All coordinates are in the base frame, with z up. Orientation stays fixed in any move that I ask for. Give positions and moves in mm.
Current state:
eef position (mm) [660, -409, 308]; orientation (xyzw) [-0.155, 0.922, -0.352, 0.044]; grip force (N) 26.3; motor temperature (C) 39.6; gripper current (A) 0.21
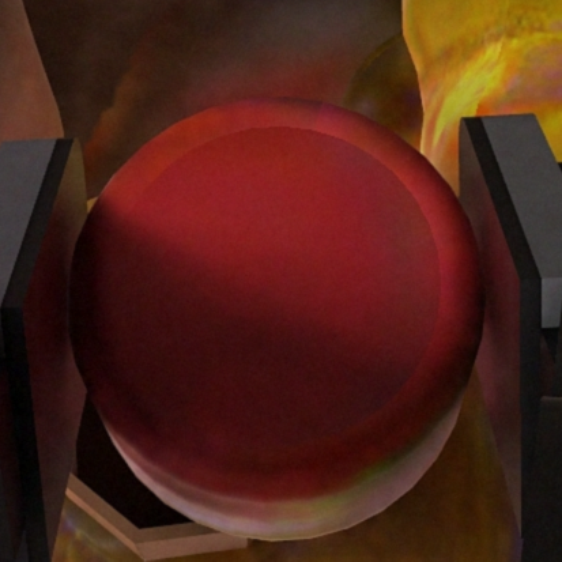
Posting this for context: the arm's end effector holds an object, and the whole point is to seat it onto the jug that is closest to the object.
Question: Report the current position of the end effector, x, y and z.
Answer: [660, -409, 308]
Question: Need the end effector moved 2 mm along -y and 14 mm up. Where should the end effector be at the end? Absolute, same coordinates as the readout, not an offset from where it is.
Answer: [660, -411, 322]
